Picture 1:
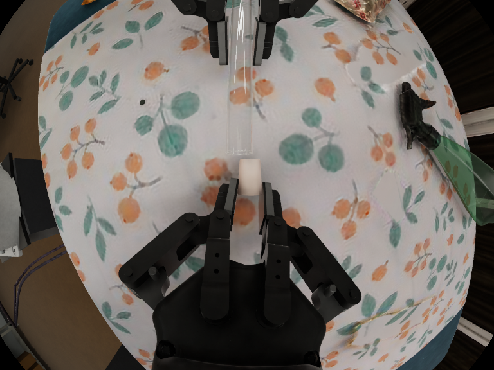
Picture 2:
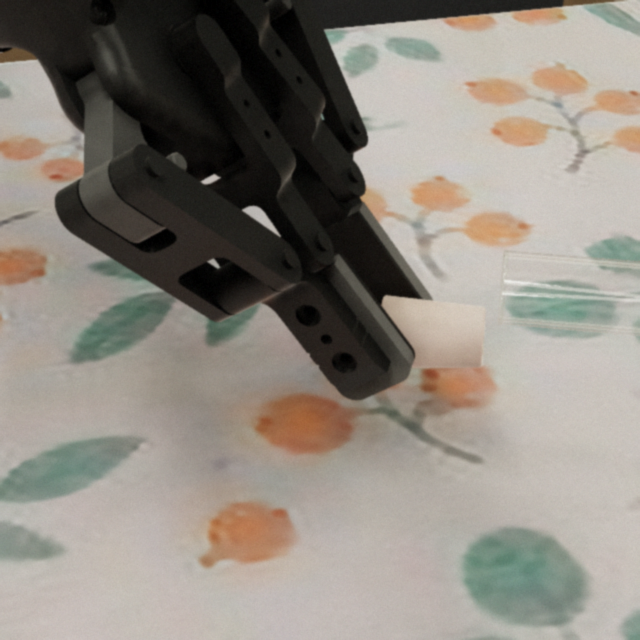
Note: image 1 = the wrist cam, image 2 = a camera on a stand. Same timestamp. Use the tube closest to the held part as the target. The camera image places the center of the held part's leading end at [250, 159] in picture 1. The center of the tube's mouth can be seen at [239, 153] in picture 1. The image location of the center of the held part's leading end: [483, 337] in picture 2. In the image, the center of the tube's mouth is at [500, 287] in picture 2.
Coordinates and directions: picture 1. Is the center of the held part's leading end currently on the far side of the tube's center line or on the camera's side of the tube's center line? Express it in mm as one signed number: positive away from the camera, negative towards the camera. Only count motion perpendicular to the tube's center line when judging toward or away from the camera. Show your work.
Picture 1: leading end at [250, 159], tube at [239, 153]
Picture 2: leading end at [483, 337], tube at [500, 287]
Let g be the gap along the axis, d the offset away from picture 1's camera, and s the offset to the right in picture 1
s ≈ 8.1 mm
In picture 1 it looks 4.6 mm out along the axis: 0.99 g + 0.13 d = 4.6
In picture 2 it looks 13.5 mm across the axis (down is positive): 0.86 d + 0.51 s = 13.5
Solving: g = 3.2 mm, d = 10.9 mm
=> 10.9

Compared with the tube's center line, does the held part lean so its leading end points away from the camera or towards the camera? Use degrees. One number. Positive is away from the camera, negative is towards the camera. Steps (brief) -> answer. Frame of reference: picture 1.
If it were straight, the held part would be seen about 84° from end-on
It's seen about 87° from end-on
Its tail end leans 87 - 84 = 3° away from the camera, so its leading end points towards the camera
=> -3
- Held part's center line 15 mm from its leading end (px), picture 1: [249, 178]
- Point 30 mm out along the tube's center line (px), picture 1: [239, 195]
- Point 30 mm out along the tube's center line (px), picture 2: [387, 277]
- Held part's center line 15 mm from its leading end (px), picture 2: [426, 334]
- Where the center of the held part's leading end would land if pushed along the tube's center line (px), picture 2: [496, 338]
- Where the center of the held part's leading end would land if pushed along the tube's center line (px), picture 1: [250, 155]
